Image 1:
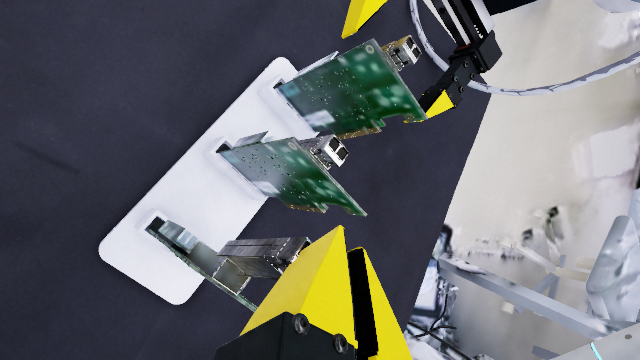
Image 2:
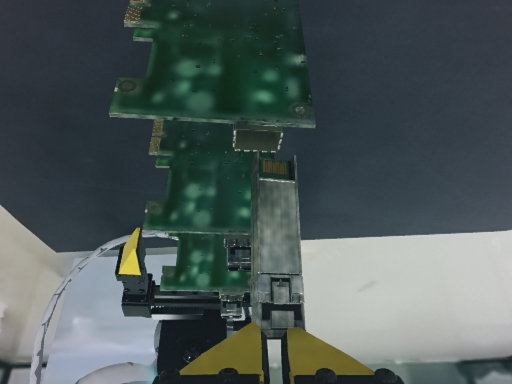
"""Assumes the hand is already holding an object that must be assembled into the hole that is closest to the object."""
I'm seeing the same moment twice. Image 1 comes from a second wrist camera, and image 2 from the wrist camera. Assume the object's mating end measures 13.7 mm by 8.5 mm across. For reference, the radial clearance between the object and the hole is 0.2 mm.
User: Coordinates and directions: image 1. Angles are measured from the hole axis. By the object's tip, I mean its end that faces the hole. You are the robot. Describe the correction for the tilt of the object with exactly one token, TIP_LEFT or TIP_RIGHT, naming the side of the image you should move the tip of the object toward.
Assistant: TIP_RIGHT

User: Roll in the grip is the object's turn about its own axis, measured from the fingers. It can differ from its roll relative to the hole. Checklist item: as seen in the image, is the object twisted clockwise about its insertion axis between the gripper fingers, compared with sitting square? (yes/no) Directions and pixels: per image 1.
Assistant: Yes

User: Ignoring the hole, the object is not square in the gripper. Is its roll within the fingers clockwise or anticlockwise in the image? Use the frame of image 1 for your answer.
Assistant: Clockwise

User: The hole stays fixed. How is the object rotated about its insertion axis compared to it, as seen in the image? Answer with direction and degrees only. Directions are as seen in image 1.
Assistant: clockwise 8 degrees

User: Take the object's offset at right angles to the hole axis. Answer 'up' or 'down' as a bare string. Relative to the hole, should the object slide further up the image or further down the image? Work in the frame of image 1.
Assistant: down

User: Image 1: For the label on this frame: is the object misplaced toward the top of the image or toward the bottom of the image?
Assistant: Top

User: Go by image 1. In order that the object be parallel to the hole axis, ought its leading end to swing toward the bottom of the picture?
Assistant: No

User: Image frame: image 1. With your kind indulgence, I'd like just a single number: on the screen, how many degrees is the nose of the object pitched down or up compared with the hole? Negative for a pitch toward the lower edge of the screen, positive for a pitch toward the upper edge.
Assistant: -9°

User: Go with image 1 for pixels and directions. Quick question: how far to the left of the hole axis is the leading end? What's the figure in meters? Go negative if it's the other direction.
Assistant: 0.0004
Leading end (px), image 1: (232, 257)
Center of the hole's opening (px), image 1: (231, 276)
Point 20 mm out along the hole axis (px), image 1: (249, 288)
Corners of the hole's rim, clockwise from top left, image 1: (227, 258), (250, 275), (236, 294), (212, 277)
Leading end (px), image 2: (273, 156)
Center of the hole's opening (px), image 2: (257, 140)
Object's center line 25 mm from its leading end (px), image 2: (275, 228)
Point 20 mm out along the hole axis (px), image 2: (258, 192)
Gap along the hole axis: 0.0013 m
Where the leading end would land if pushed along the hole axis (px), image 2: (272, 153)
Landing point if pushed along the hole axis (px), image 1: (231, 257)

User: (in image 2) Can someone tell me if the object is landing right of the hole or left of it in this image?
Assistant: It's landing right of it.
